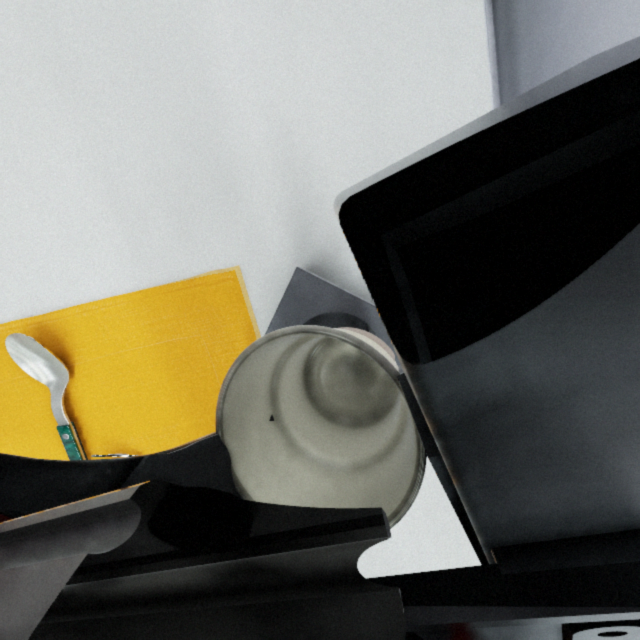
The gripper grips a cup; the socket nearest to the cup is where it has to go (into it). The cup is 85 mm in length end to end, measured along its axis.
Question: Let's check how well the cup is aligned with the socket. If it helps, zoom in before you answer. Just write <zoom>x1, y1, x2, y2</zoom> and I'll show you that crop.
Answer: <zoom>240, 280, 520, 560</zoom>
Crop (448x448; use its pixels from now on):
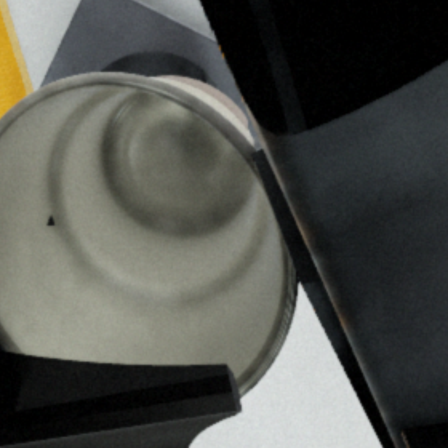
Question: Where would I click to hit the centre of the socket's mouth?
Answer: (152, 125)
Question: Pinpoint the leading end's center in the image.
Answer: (174, 157)
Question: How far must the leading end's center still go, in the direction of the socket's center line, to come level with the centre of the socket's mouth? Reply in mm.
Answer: 23.4 mm
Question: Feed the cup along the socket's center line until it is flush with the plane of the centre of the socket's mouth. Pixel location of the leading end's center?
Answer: (168, 136)
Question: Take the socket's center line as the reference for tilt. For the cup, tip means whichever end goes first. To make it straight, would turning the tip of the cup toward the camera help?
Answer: Yes
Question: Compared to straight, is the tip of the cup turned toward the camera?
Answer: No
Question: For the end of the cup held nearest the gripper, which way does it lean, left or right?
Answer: left
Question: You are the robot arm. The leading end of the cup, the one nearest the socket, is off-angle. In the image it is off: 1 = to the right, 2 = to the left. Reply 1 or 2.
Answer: 1
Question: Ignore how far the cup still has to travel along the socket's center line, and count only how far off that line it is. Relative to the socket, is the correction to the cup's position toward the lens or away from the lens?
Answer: Toward the lens
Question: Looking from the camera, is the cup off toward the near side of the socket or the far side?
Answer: Far side
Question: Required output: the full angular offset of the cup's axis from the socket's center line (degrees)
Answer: 19
